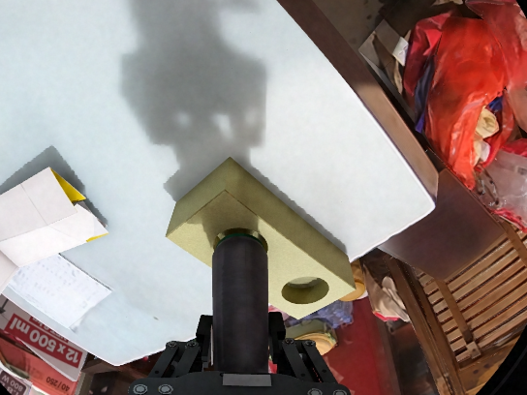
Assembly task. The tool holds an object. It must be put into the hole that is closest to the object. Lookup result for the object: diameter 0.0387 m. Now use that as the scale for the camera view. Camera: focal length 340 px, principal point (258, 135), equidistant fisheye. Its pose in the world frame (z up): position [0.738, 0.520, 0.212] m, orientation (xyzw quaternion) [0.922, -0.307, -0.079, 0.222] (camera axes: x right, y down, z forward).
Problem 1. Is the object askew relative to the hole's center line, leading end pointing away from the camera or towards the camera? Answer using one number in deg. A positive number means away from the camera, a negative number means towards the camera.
4
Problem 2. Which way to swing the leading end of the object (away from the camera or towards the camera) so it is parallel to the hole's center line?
towards
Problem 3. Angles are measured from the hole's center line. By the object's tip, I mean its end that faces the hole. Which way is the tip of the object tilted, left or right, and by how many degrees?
Left, 3 degrees
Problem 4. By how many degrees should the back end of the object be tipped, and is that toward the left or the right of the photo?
3°, toward the left.
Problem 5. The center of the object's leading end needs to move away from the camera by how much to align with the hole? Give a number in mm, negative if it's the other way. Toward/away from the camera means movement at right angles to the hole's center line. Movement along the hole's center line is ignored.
-0.7
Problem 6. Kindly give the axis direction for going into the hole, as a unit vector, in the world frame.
[0.00, 0.00, -1.00]
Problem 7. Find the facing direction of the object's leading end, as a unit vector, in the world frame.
[-0.08, -0.01, -1.00]
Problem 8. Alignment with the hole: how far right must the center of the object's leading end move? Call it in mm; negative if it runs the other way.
0.2
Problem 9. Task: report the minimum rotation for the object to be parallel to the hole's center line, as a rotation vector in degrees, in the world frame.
[1, -5, 0]
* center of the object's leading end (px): (239, 251)
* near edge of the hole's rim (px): (241, 227)
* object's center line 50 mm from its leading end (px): (240, 306)
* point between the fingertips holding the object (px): (240, 324)
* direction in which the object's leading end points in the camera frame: [-0.05, -0.40, 0.91]
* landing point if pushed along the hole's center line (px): (240, 248)
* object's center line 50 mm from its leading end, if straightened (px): (235, 309)
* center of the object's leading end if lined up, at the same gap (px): (240, 250)
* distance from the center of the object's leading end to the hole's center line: 0.7 mm
